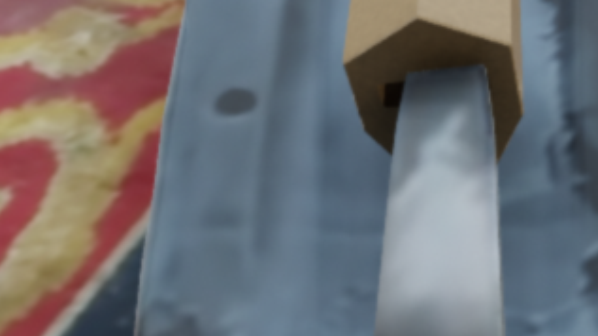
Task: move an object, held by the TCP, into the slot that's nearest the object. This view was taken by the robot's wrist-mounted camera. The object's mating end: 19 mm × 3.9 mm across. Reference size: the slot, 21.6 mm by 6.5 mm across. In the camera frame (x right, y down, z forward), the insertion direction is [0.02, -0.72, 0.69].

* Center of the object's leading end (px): (446, 71)
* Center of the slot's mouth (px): (434, 90)
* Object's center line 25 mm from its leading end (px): (443, 178)
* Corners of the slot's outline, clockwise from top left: (375, 84), (488, 72), (493, 96), (382, 108)
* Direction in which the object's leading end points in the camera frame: [0.02, -0.78, 0.62]
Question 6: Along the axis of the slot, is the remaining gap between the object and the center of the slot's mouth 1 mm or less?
Yes
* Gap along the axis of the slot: 1 mm
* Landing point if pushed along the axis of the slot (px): (446, 69)
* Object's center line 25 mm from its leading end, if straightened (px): (442, 170)
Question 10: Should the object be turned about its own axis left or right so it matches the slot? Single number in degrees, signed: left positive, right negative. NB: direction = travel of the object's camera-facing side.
-1
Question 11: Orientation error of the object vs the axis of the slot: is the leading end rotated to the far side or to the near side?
Near side
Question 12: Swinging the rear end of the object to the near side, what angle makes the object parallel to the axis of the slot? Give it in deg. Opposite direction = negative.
5
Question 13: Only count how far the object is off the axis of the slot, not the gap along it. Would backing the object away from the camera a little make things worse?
No
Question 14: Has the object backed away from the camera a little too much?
No
